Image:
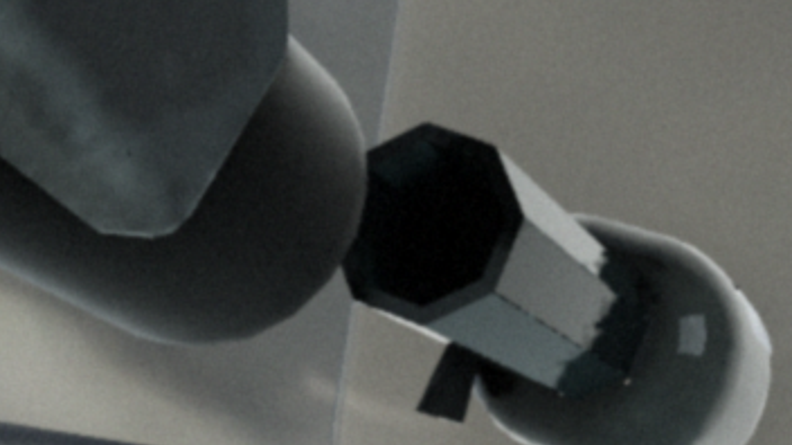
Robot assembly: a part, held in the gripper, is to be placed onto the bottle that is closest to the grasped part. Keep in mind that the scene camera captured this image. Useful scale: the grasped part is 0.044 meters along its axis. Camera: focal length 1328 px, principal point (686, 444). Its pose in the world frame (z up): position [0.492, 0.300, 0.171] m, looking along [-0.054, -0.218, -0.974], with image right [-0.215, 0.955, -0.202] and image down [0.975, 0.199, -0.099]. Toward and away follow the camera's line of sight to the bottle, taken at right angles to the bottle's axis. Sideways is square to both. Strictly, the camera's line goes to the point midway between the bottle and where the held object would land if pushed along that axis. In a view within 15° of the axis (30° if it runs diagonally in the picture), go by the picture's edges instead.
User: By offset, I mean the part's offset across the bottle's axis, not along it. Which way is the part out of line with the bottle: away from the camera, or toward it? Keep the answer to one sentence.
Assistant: It is out of line away from the camera.

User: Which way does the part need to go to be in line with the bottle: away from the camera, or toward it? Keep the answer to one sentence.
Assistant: It needs to go toward the camera.
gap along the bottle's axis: 19.2 mm

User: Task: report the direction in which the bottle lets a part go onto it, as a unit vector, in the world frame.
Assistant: [0.00, 0.00, -1.00]
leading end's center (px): (215, 190)
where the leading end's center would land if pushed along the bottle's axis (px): (351, 261)
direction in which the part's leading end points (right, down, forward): [0.17, 0.18, 0.97]

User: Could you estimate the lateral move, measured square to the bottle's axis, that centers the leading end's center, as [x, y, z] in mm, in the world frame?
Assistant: [-4.0, 5.2, 0.0]
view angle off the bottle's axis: 27°

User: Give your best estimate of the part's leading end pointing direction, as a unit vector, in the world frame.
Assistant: [0.08, -0.02, -1.00]

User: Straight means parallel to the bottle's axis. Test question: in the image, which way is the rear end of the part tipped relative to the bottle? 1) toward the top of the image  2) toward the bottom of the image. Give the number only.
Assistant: 1

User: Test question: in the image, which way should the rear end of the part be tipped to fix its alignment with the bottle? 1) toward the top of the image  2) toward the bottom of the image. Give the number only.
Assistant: 2

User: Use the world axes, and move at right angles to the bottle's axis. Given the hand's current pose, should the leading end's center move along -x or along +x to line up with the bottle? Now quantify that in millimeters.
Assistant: -x, 4.0 mm
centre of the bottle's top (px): (424, 223)
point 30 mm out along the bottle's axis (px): (207, 79)
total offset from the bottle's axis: 6.5 mm
